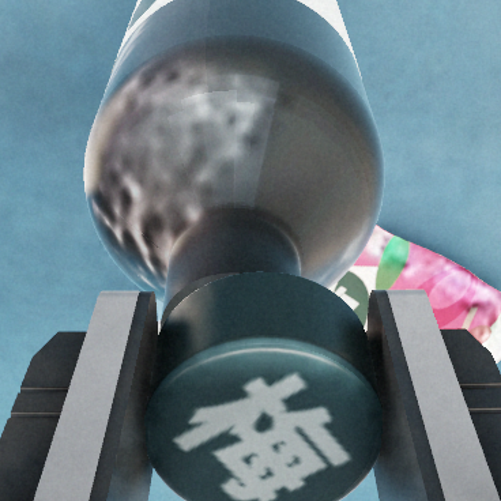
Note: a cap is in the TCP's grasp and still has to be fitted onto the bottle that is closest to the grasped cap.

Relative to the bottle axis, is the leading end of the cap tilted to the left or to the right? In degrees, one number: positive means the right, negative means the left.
0
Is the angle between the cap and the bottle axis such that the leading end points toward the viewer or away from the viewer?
Away
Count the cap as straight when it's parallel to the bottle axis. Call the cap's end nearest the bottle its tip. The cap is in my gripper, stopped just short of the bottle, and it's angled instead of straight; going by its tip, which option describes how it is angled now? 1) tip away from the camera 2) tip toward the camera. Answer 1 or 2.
1
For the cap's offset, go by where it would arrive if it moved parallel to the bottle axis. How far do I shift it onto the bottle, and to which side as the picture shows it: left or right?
4.4 mm to the left
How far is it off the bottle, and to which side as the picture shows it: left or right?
4.4 mm to the right
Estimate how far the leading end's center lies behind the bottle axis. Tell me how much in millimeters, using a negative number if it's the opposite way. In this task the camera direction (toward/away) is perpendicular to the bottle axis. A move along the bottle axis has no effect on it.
-10.4
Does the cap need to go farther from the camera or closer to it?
Farther from the camera, by 10.4 mm.
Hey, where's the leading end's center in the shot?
[262, 361]
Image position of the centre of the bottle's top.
[233, 332]
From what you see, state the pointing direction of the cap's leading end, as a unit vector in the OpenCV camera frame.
[-0.02, -0.44, 0.90]
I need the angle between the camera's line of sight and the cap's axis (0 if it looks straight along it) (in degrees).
39 degrees
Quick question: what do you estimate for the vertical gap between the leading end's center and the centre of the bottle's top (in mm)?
18.3 mm
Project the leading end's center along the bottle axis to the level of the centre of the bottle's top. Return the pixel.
[260, 280]
